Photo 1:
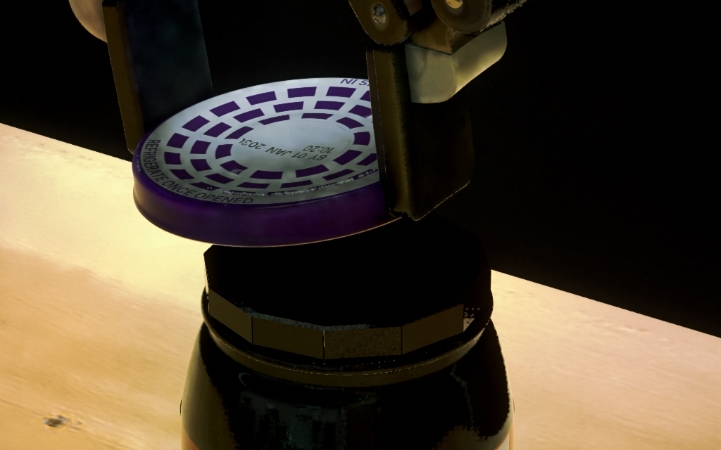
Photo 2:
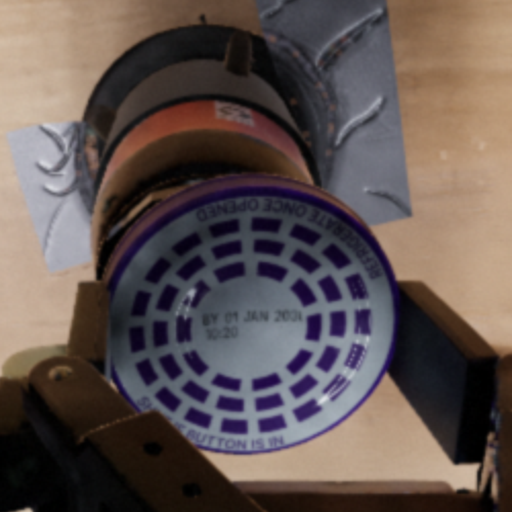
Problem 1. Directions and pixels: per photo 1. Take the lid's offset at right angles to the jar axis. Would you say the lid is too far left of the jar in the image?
Yes
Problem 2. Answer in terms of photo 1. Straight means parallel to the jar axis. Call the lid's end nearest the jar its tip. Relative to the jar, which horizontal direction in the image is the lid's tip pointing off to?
Right
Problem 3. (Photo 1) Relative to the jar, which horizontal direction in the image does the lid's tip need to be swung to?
Left
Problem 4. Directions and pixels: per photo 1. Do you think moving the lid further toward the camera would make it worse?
Yes
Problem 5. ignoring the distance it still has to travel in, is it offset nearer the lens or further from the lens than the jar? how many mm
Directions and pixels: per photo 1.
nearer the lens, 0.9 mm
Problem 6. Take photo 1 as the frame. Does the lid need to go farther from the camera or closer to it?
Farther from the camera, by 0.9 mm.
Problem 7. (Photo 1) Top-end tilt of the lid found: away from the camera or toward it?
The top end is tilted 2° away from the camera.
